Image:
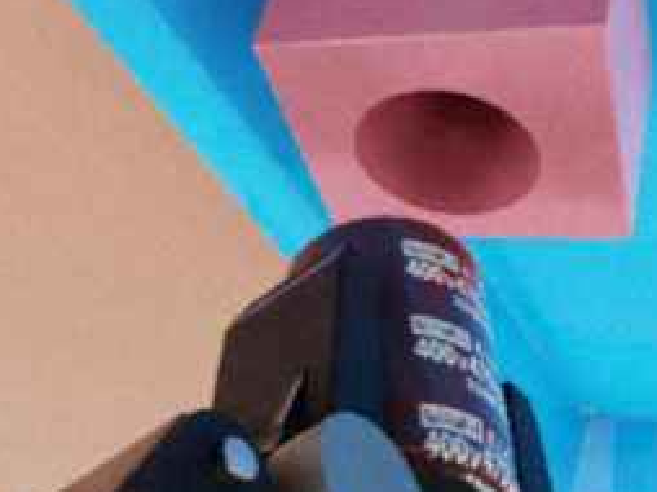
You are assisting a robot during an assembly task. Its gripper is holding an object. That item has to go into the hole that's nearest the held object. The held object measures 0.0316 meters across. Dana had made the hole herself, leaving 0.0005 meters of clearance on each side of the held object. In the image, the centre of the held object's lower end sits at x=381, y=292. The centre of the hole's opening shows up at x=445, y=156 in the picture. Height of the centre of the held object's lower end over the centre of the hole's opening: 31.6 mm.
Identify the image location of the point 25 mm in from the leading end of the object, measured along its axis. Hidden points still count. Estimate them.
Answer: x=391, y=408

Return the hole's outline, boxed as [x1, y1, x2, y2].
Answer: [353, 90, 540, 215]

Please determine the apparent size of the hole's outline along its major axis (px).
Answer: 189 px

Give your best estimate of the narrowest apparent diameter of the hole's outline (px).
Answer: 121 px

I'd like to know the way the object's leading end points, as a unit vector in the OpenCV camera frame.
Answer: [-0.02, -0.70, 0.71]

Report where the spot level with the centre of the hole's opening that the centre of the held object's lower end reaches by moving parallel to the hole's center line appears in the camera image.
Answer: x=418, y=138

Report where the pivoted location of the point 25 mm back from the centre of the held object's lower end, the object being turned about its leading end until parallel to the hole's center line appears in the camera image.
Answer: x=346, y=432

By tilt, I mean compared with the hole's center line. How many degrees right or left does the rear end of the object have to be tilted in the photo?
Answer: 12.5° left.

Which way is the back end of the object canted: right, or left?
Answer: It's canted right.

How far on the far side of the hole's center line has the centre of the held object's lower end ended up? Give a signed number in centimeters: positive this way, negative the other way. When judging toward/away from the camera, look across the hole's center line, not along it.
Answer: -0.32

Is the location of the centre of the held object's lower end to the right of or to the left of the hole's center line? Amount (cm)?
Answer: left, 0.52 cm

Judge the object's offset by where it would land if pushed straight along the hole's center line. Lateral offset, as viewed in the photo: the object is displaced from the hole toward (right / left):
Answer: Left

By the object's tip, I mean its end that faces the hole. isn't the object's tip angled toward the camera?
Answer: no

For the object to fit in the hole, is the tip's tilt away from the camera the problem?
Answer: Yes

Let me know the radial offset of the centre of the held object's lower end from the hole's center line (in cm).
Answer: 0.61 cm
